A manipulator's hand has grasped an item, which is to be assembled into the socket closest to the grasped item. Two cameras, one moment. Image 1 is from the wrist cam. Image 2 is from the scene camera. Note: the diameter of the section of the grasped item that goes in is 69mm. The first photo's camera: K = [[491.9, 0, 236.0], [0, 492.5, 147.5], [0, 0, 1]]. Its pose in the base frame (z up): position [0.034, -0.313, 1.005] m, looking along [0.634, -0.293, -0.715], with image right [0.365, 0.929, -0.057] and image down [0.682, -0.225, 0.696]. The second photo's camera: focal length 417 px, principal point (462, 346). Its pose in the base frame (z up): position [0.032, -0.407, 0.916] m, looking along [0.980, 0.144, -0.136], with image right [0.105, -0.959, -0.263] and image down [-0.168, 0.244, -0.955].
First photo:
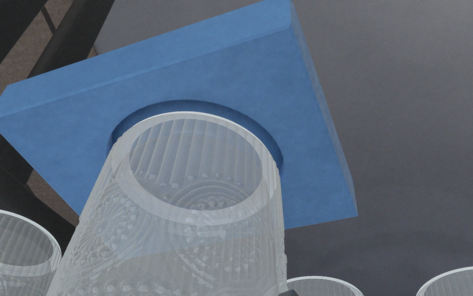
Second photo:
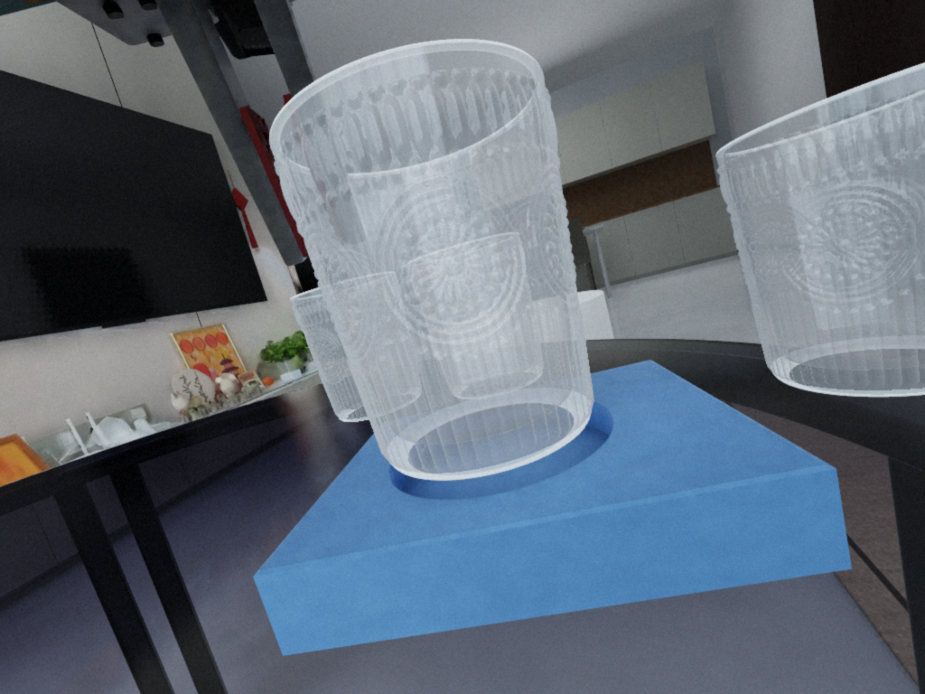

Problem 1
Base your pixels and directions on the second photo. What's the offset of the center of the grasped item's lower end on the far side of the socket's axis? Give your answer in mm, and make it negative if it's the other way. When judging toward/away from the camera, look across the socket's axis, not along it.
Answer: -3

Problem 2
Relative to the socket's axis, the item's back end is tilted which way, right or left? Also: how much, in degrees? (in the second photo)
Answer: right, 0.9 degrees

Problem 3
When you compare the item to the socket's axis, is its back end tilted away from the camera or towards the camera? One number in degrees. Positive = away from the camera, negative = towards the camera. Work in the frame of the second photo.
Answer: 0.2
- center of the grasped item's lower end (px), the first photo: (195, 168)
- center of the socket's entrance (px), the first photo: (195, 169)
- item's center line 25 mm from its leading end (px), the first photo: (187, 218)
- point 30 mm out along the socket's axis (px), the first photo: (185, 228)
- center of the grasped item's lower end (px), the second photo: (489, 433)
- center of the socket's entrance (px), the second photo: (497, 437)
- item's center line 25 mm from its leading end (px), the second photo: (470, 359)
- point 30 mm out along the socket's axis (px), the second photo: (473, 350)
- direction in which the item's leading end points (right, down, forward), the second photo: [0.25, 0.96, 0.13]
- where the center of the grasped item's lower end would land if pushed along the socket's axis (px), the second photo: (491, 441)
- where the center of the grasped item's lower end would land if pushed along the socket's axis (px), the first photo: (196, 163)

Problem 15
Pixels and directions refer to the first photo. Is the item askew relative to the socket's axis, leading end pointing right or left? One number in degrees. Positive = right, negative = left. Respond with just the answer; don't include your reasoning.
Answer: 0.6
